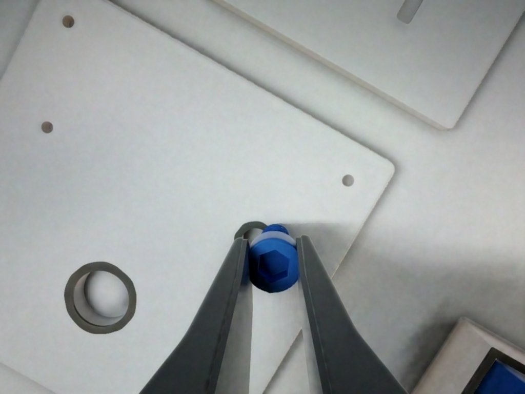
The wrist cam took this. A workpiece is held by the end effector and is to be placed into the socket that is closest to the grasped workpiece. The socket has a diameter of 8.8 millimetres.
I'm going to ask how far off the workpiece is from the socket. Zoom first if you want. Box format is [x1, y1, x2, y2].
[230, 180, 340, 290]
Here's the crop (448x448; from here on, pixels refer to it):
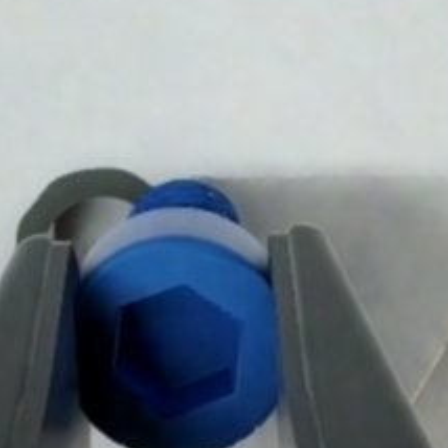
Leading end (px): [182, 235]
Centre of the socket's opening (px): [104, 258]
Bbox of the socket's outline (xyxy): [41, 196, 166, 319]
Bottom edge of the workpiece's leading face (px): [182, 293]
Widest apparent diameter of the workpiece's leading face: 119 px
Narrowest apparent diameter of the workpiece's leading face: 114 px
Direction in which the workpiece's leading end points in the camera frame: [0.04, -0.14, 0.99]
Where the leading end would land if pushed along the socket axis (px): [183, 232]
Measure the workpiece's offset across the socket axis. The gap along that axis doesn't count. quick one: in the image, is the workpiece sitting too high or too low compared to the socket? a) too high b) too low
a
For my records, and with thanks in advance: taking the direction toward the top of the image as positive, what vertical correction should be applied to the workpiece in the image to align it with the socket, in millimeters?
-1.9 mm
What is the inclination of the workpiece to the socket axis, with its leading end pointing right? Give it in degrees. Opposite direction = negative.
0
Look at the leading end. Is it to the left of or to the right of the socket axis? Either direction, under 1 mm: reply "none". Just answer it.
Right
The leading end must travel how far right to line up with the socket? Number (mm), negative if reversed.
-5.6
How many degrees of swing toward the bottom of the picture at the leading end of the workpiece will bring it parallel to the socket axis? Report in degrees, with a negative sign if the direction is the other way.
2
